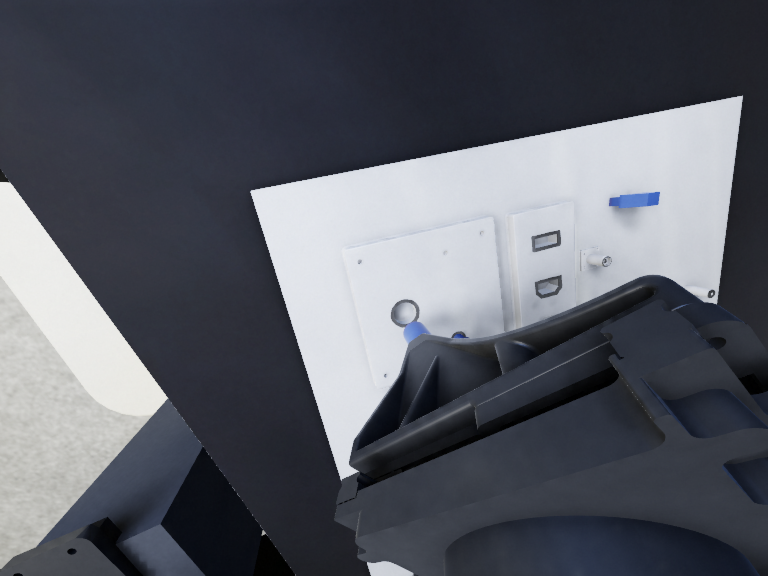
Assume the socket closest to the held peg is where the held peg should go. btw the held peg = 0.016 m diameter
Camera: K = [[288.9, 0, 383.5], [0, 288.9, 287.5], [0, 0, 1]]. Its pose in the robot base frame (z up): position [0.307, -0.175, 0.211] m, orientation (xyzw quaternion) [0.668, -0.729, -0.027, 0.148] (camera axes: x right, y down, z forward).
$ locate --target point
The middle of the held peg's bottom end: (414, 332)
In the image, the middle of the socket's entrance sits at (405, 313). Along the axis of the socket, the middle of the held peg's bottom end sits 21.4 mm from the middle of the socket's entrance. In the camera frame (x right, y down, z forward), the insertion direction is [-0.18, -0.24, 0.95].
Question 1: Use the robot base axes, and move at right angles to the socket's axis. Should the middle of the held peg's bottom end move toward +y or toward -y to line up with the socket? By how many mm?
+y, 1 mm
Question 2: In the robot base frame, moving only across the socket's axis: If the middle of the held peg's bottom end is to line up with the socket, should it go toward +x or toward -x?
+x
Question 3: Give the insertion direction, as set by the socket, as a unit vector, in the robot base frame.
[0.00, 0.00, -1.00]
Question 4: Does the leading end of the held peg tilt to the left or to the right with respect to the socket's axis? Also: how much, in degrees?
Right, 1 deg
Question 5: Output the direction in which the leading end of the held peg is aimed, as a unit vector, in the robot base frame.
[-0.01, -0.01, -1.00]
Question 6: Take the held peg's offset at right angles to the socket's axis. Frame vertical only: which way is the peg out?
Toward the bottom
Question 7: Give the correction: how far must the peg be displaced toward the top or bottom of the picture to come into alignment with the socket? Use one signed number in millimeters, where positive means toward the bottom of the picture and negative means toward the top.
-6 mm
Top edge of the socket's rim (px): (405, 302)
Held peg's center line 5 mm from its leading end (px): (416, 335)
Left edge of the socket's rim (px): (393, 314)
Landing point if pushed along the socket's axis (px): (406, 321)
